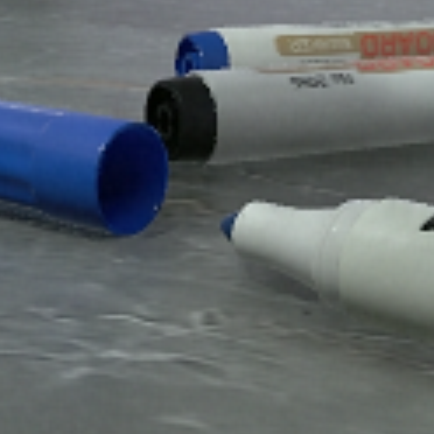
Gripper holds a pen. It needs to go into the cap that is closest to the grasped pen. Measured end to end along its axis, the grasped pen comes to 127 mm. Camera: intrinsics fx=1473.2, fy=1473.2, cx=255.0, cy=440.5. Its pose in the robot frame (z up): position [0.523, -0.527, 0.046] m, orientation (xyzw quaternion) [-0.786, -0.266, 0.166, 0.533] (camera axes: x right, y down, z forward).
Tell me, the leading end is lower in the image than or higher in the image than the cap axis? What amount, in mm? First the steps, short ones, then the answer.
Leading end at [222, 224], cap at [132, 179]
Gap along the axis ≈ 17.3 mm
Pushed straight in, it lands at [110, 200]
Its miss has a component of 25.1 px down in the image
Scale that way ≈ 8.29 px/mm
Offset = 25.1 / 8.29 = 3.0 mm
Answer: 3.0 mm lower
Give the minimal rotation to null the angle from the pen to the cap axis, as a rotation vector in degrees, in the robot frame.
[0, 1, 8]
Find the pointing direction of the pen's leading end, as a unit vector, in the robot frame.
[-0.99, 0.14, -0.01]
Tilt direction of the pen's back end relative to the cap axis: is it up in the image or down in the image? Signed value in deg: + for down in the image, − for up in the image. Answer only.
+2
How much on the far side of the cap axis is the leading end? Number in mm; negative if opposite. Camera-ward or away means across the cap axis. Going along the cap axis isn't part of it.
-3.5
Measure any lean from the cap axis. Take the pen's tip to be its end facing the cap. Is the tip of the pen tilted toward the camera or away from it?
away
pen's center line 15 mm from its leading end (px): [319, 247]
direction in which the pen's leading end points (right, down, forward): [-0.71, -0.27, 0.65]
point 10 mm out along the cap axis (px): [196, 192]
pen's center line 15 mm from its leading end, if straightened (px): [331, 246]
